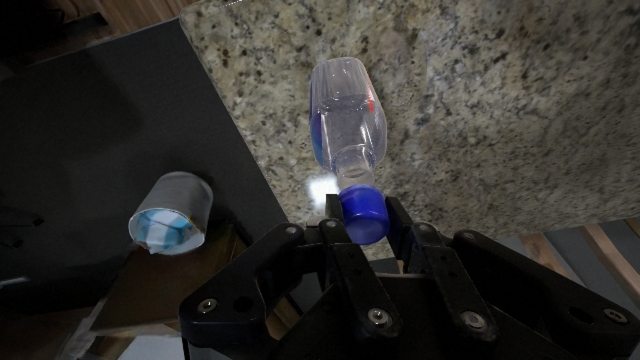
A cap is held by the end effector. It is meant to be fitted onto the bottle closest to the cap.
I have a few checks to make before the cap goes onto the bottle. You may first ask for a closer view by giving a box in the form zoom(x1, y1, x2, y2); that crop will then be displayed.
zoom(310, 150, 410, 250)
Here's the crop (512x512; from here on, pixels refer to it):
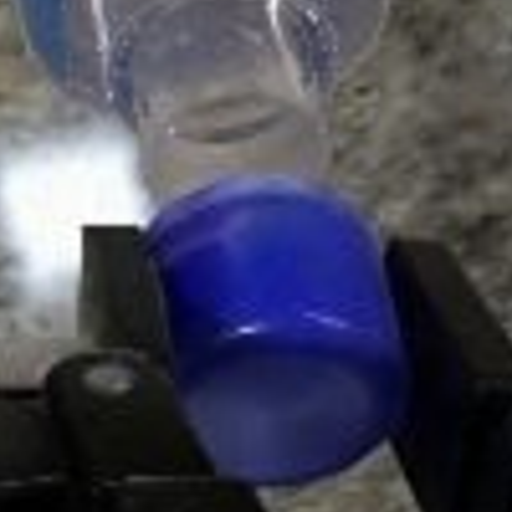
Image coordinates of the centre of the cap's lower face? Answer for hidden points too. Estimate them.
[252, 267]
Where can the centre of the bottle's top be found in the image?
[237, 162]
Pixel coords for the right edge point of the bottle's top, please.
[334, 146]
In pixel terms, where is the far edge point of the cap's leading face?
[267, 350]
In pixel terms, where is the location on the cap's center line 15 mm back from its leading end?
[268, 359]
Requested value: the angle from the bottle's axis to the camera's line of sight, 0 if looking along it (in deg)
42
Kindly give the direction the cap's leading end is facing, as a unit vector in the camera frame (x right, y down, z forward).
[0.00, -0.64, 0.77]
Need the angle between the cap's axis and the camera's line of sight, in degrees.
45
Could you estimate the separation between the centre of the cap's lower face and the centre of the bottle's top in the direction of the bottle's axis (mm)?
17.0
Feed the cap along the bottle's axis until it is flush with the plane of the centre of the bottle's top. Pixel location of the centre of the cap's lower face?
[236, 176]
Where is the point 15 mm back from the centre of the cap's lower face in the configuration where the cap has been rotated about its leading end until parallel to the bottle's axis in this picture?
[269, 360]
